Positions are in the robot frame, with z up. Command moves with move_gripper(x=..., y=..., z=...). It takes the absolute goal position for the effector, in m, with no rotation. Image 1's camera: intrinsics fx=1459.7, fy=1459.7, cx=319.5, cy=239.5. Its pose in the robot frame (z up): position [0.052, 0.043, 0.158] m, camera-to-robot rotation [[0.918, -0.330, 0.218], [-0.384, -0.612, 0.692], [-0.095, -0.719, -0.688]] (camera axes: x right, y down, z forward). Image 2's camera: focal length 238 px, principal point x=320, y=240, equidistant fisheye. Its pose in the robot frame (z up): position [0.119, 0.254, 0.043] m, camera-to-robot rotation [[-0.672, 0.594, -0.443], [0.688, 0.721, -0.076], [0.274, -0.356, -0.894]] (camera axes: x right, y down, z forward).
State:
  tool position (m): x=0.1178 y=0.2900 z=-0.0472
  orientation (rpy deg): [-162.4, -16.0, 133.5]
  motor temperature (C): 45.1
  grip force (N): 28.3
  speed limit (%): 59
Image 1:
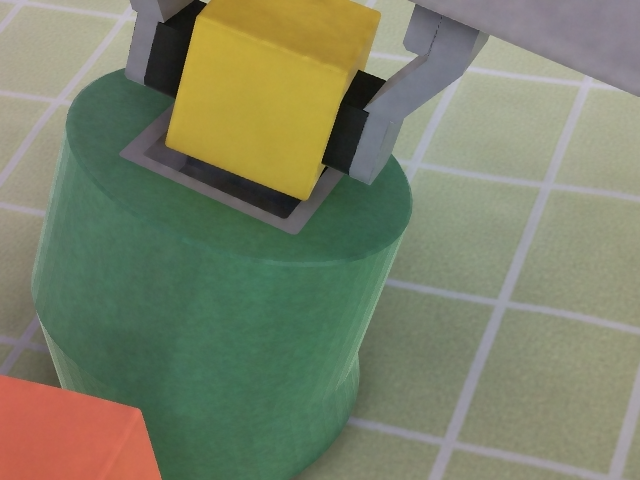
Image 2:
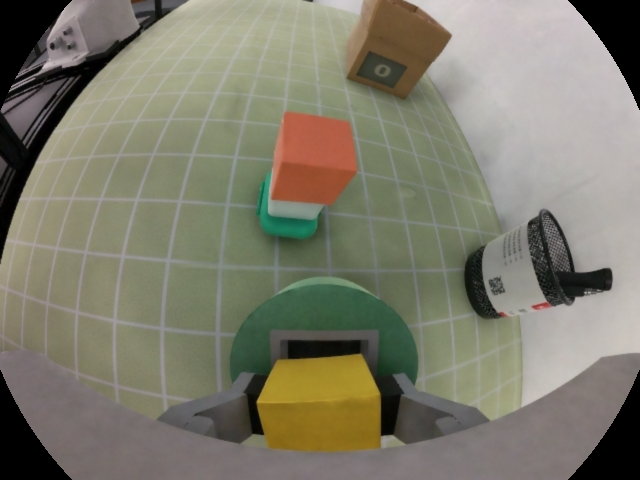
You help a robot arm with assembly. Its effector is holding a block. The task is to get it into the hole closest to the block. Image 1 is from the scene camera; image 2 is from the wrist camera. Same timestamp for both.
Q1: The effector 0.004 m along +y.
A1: move_gripper(x=0.1178, y=0.2940, z=-0.0472)
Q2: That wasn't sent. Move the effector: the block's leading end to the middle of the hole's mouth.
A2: move_gripper(x=0.1132, y=0.2856, z=-0.0459)
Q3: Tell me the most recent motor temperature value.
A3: 45.1 C
